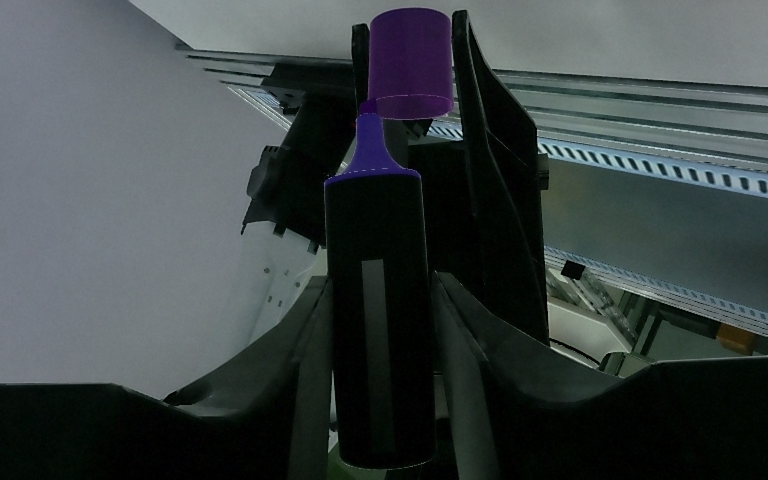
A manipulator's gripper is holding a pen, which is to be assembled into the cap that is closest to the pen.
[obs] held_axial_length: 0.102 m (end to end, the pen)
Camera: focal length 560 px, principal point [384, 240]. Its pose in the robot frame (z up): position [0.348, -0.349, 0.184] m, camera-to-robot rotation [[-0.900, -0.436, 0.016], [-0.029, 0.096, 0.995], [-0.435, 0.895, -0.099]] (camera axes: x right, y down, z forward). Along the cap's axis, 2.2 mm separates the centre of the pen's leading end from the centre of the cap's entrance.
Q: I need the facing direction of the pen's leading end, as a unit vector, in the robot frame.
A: [0.48, 0.17, -0.86]
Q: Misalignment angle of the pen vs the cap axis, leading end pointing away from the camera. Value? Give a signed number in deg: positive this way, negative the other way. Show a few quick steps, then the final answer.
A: Leading end at [368, 99]
50 mm back along its center line: [377, 263]
If it were straight, that would be at [364, 264]
The difference has a component of 0.4 px closer to the camera
At about 0.8 px/mm, that's 0.4 / 0.8 = 0.5 mm
Its rear end leans asin(0.5 / 50) = 1° that way, so its leading end points farther from the camera
Answer: 1
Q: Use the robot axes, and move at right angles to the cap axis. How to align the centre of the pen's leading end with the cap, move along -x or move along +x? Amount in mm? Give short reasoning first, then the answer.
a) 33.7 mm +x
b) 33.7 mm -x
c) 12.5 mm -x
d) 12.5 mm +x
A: Move right ≈ 12.9 mm, along [-0.90, -0.04, -0.43]
Move farther from the camera ≈ 9.1 mm, along [-0.10, 0.99, 0.13]
x: 12.9 × -0.9 + 9.1 × -0.1 = -12.5 mm
Answer: c
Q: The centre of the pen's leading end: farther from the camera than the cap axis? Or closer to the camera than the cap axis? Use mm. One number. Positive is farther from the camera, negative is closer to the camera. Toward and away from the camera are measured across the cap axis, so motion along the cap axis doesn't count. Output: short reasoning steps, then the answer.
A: Leading end at [368, 99], cap at [410, 107]
Gap along the axis ≈ 2.2 mm
Pushed straight in, it lands at [368, 92]
Its miss has a component of 14.8 px closer to the camera
Scale that way ≈ 1.64 px/mm
Offset = 14.8 / 1.64 = 9.0 mm
Answer: -9.0
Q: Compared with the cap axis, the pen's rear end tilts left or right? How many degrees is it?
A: right, 4°
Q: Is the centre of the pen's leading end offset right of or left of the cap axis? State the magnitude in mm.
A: left, 12.9 mm
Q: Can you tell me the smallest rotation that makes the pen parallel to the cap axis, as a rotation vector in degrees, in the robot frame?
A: [-1, 4, 0]
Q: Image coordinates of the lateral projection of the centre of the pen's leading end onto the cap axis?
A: [410, 113]
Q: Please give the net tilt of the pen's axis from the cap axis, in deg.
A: 4°
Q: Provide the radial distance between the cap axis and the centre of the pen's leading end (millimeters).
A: 15.7 mm
